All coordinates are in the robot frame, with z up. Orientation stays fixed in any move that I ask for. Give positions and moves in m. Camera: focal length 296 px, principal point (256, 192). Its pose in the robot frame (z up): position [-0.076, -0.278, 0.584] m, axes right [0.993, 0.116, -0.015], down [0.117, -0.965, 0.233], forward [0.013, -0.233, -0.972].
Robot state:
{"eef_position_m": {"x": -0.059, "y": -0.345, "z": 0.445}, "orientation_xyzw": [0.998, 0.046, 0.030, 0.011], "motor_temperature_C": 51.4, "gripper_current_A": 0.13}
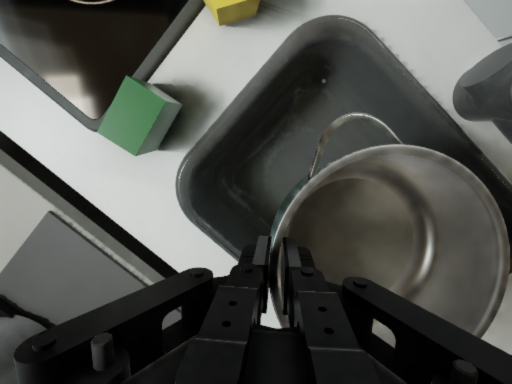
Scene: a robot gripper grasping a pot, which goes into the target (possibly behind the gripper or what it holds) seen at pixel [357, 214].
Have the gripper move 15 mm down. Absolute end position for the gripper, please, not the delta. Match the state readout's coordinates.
{"x": -0.059, "y": -0.345, "z": 0.430}
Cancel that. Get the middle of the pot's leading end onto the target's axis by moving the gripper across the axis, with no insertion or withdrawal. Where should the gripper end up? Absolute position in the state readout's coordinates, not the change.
{"x": -0.050, "y": -0.332, "z": 0.445}
